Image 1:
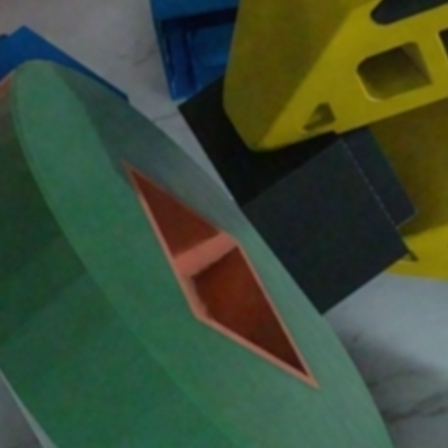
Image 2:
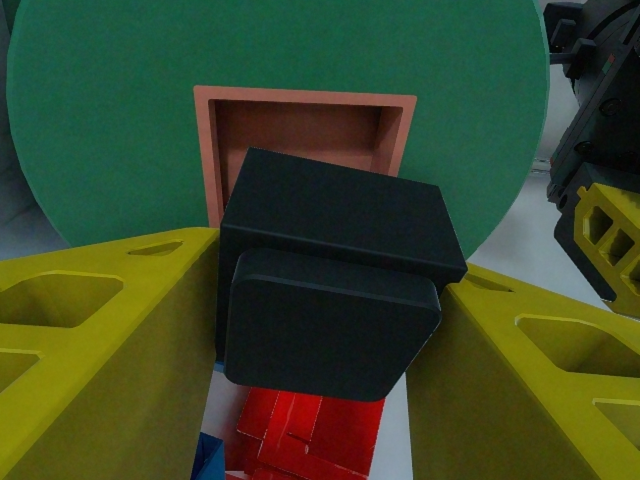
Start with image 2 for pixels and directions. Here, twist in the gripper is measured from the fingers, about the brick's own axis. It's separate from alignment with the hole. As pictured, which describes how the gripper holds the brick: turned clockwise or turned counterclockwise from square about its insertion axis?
It's held turned clockwise from square.
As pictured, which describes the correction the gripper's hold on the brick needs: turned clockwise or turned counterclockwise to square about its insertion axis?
It needs to be turned counterclockwise.
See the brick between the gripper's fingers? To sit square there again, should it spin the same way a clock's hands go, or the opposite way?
It should spin the opposite way to a clock's hands, by 8°.
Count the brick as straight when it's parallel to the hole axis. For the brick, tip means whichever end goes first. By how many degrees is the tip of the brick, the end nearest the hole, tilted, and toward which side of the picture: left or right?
10° to the right
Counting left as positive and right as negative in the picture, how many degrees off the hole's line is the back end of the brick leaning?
10°
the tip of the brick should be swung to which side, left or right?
left
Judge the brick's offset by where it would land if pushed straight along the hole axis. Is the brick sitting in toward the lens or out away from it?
out
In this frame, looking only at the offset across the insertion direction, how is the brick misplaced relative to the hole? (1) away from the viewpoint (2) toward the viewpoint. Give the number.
1
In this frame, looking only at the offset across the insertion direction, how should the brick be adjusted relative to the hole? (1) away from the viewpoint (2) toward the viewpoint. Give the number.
2
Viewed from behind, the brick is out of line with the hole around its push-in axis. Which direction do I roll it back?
Counterclockwise
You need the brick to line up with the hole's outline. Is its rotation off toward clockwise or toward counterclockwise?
It's off toward clockwise.
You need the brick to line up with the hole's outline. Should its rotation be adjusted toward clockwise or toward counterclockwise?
It should be adjusted toward counterclockwise.
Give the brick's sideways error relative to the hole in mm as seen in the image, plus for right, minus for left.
+1.9 mm
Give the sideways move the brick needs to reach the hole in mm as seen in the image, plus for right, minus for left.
-1.9 mm
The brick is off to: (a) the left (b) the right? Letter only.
b
